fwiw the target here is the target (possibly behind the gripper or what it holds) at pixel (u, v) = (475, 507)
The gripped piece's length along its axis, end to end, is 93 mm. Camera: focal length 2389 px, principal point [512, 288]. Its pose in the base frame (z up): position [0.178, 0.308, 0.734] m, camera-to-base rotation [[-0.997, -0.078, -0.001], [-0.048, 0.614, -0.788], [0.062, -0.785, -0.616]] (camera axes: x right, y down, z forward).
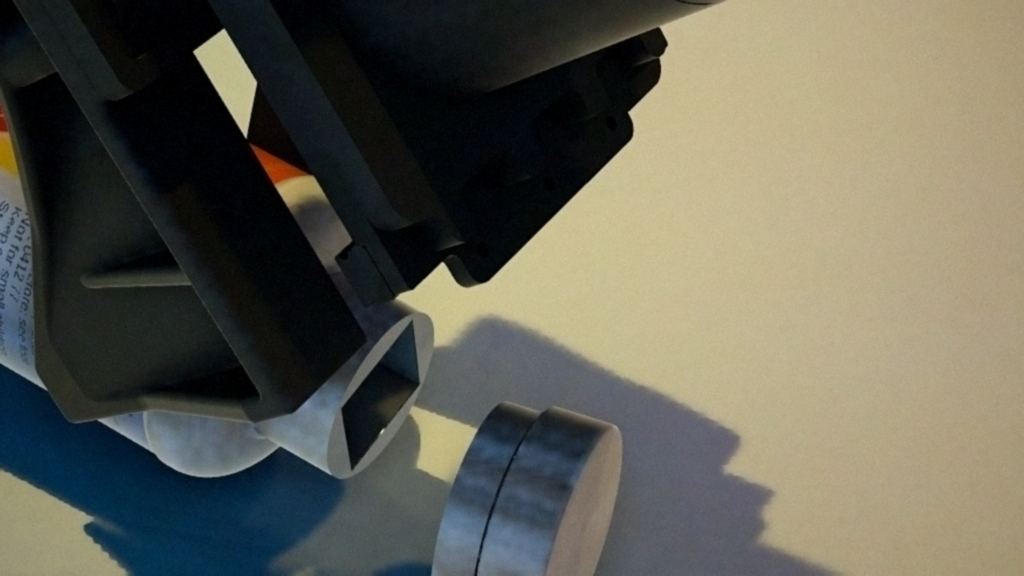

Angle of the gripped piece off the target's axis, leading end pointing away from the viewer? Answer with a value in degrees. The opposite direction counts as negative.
-4
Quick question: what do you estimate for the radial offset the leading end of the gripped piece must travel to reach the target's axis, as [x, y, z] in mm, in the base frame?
[5.3, 15.0, -2.5]
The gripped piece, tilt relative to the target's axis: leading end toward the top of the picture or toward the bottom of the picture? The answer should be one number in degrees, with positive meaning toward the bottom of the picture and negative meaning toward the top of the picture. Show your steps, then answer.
Leading end at [381, 396]
50 mm back along its center line: [151, 268]
If it were straight, that would be at [124, 314]
The difference has a component of 52.4 px toward the top of the picture
At about 5.65 px/mm, that's 52.4 / 5.65 = 9.3 mm
Its rear end leans asin(9.3 / 50) = 11° that way, so its leading end points toward the bottom of the picture
Answer: 11
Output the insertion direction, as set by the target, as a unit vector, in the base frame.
[-0.94, 0.33, 0.00]
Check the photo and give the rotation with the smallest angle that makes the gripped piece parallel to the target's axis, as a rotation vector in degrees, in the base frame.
[2, 5, 10]
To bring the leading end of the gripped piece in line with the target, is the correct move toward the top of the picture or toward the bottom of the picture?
Down
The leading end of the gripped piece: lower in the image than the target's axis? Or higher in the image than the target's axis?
Higher
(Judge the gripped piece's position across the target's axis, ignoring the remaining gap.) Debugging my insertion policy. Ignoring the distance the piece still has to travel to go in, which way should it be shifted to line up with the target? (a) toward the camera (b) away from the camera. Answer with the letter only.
a
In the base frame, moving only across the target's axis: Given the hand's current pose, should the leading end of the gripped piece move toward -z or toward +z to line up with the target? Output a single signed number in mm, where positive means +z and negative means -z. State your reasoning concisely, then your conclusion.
Move toward the bottom of the picture ≈ 12.9 mm, along [0.23, 0.66, -0.72]
Move away from the viewer ≈ -9.7 mm, along [-0.24, -0.68, -0.70]
z: 12.9 × -0.72 + -9.7 × -0.7 = -2.5 mm
Answer: -2.5
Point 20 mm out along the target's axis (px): [364, 471]
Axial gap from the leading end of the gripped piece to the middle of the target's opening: 24.2 mm
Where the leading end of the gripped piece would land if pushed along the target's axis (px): [512, 437]
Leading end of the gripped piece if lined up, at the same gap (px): [341, 463]
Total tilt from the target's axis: 11 deg
